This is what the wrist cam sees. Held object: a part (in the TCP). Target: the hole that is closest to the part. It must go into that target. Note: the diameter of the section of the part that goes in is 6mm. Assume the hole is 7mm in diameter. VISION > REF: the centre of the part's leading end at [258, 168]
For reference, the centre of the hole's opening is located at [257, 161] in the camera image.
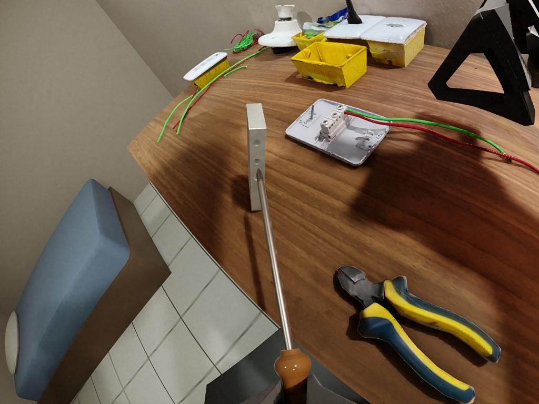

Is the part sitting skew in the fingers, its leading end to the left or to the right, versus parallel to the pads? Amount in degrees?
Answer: Right, 2°
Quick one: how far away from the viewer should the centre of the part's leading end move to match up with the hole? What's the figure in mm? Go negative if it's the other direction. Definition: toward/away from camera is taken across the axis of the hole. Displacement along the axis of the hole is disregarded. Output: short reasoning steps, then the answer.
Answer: Leading end at [258, 168], hole at [257, 161]
Gap along the axis ≈ 9.0 mm
Pushed straight in, it lands at [257, 161]
Its miss has a component of 0.1 px toward the viewer
Scale that way ≈ 0.83 px/mm
Offset = 0.1 / 0.83 = 0.1 mm
Answer: 0.1
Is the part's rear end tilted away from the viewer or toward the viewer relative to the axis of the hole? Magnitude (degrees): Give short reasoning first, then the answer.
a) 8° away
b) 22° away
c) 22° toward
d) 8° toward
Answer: If it were straight, the part would be seen about 44° from end-on
It's seen about 52° from end-on
Its rear end leans 52 - 44 = 8° away from the viewer, so its leading end points toward the viewer
Answer: a
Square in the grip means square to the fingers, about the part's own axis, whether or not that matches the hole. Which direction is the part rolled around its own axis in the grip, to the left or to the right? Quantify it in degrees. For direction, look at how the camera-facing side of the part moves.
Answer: Can't tell exactly from this view: somewhere between 12° right and 59° right. A closer look or another angle would help.
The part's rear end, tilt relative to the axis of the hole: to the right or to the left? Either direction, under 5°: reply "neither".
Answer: neither
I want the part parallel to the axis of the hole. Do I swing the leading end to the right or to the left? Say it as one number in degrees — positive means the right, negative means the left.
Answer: 1
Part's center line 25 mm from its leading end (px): [262, 192]
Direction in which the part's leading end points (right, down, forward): [-0.16, -0.85, 0.50]
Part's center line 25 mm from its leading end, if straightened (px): [261, 190]
